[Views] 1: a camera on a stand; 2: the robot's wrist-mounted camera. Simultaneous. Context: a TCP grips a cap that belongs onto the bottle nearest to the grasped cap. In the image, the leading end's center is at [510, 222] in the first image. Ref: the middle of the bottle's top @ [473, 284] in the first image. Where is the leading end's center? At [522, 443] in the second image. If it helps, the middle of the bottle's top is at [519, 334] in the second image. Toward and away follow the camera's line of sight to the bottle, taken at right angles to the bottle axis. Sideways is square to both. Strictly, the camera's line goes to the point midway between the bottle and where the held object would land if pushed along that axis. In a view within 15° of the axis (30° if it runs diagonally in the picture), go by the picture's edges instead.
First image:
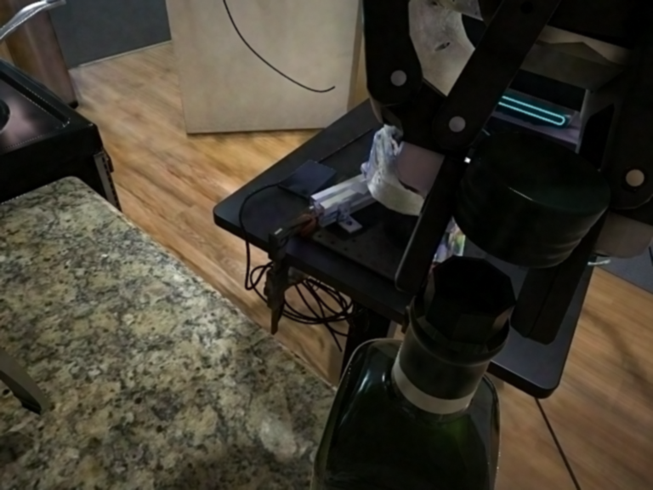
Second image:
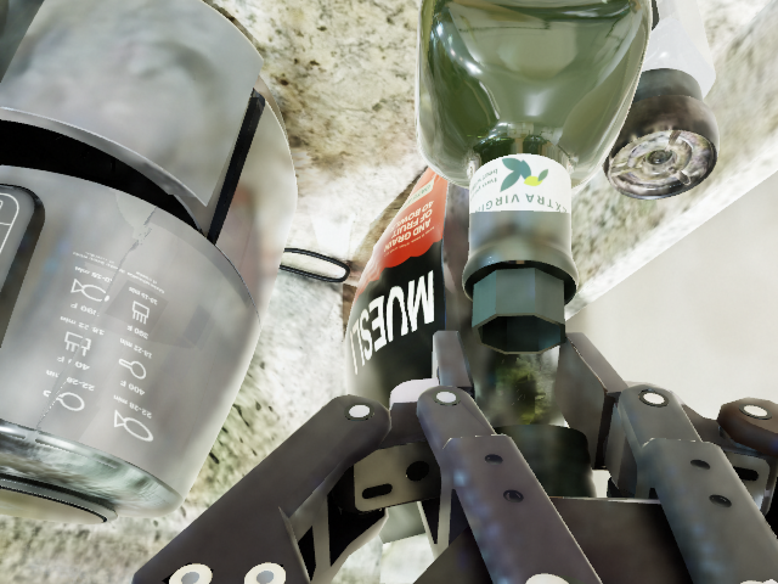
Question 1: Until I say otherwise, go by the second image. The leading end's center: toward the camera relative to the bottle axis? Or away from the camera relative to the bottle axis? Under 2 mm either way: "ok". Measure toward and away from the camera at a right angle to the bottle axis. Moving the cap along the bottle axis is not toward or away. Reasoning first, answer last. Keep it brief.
The second image: leading end at [522, 443], bottle at [519, 334]
The first image: leading end at [510, 222], bottle at [473, 284]
Let g be the gap along the axis, d the offset away from the second image's camera, and s the offset to the right in the second image
s ≈ 0.8 mm
In the second image it looks 27.1 mm out along the axis: 0.89 g + 0.46 d = 27.1
In the first image it looks 18.1 mm out along the axis: 0.73 g - 0.65 d + 0.22 s = 18.1
Solving: g = 28.3 mm, d = 4.2 mm
Answer: Away
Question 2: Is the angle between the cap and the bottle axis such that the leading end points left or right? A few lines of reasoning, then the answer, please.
Leading end at [522, 443]
10 mm back along its center line: [527, 484]
If it were straight, that would be at [522, 484]
The difference has a component of 4.4 px right
At about 4.25 px/mm, that's 4.4 / 4.25 = 1.0 mm
Its back end leans asin(1.0 / 10) = 6° that way, so its leading end points left
Answer: Left
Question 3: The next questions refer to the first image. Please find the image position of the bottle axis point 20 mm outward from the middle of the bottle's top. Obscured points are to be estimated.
[494, 235]
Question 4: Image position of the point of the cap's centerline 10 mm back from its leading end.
[528, 192]
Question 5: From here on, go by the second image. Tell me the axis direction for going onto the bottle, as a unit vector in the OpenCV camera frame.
[0.11, -0.86, 0.51]
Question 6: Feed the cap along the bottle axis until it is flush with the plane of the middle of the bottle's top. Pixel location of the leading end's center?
[522, 341]
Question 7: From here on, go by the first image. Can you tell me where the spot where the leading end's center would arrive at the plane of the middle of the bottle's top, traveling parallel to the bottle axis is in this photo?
[477, 295]
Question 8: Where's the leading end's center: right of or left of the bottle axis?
Right
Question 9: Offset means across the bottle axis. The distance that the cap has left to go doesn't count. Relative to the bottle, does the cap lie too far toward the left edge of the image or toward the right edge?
It lies too far toward the right edge.
